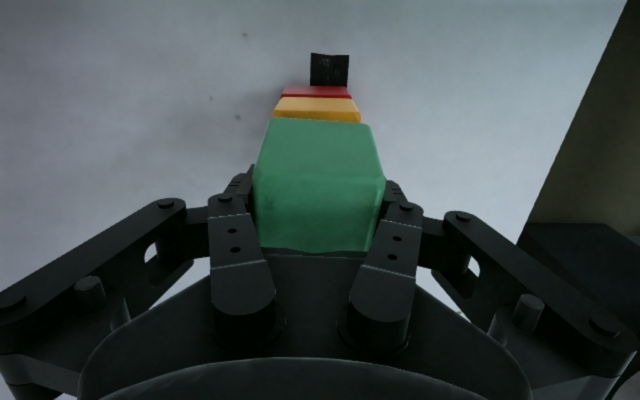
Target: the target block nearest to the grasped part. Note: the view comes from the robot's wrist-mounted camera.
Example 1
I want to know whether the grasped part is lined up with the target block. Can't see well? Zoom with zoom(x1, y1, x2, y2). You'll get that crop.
zoom(200, 60, 390, 250)
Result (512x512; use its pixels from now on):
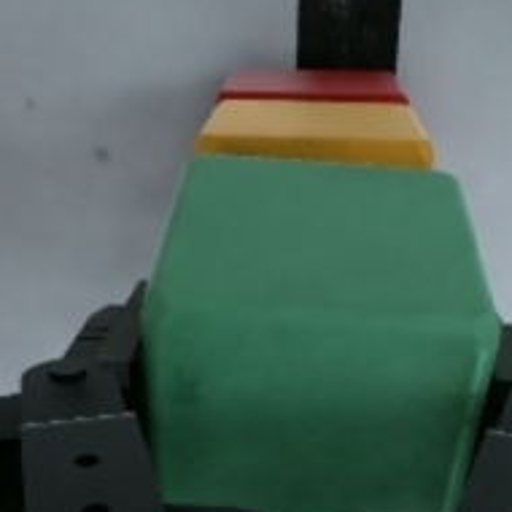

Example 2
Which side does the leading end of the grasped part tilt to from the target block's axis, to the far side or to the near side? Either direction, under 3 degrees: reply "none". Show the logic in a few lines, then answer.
If it were straight, the grasped part would be seen about 20° from end-on
It's seen about 32° from end-on
Its rear end leans 32 - 20 = 12° to the far side, so its leading end points to the near side
Answer: Near side

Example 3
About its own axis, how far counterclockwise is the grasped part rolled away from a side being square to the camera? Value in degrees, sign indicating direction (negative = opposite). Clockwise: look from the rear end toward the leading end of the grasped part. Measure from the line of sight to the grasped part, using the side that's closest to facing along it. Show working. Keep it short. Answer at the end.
Across its leading end, its midline runs from (189, 268) to (439, 285)
Square to the camera, that would run from (189, 274) to (440, 279)
So it's rolled about 3° clockwise
Answer: -3

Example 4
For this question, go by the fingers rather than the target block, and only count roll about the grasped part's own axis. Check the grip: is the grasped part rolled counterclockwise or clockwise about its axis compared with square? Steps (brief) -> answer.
Across its leading end, its midline runs from (189, 268) to (439, 285)
Square in the fingers, that would run from (189, 271) to (439, 282)
So it's rolled about 2° clockwise
Answer: Clockwise

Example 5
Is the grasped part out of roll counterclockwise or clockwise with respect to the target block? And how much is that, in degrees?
Clockwise, 3 degrees

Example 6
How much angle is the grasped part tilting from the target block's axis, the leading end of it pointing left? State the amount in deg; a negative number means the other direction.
0

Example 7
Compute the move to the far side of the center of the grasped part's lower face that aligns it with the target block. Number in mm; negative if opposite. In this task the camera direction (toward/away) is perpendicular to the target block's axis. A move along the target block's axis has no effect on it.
2.0

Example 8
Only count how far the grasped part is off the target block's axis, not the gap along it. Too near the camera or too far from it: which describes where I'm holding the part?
Too near the camera.
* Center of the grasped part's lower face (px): (315, 276)
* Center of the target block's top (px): (312, 256)
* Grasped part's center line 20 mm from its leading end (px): (313, 339)
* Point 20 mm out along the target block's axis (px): (311, 291)
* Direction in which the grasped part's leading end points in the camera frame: [0.00, -0.62, 0.78]
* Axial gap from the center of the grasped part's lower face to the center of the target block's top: 17.6 mm
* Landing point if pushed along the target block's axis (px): (315, 247)
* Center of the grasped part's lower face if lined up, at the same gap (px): (311, 286)
